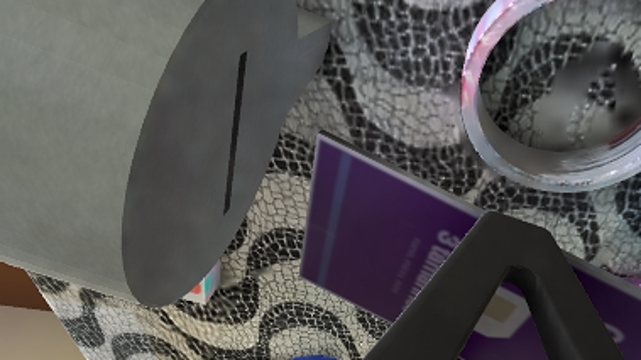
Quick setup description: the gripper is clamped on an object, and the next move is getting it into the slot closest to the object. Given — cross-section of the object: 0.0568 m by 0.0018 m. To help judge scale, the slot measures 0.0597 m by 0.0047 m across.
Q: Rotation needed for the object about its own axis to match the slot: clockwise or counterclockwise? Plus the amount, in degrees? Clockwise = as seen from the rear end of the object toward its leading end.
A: Clockwise, 10 degrees
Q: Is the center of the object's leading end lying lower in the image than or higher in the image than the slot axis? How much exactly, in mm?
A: Lower, 12 mm
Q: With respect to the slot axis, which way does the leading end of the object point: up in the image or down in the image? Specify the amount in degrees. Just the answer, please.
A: Up, 7 degrees
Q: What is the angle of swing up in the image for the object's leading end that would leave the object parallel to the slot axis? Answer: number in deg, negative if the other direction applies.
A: -7
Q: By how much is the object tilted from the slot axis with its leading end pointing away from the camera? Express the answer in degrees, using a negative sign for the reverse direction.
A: 9
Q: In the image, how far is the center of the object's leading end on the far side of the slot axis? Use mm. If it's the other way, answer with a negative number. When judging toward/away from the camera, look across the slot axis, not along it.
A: -31
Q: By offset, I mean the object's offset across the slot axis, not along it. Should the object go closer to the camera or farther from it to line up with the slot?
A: Farther
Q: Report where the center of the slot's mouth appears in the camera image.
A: (233, 142)
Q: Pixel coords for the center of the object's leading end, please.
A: (308, 215)
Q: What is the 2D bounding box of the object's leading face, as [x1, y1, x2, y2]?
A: [298, 129, 321, 276]
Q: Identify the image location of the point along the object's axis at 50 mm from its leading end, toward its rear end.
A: (483, 304)
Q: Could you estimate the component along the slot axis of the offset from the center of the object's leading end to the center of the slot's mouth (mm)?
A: 32 mm
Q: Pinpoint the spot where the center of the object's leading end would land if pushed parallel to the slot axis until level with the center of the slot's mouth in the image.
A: (179, 169)
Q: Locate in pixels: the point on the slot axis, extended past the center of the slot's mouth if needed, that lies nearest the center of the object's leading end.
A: (334, 179)
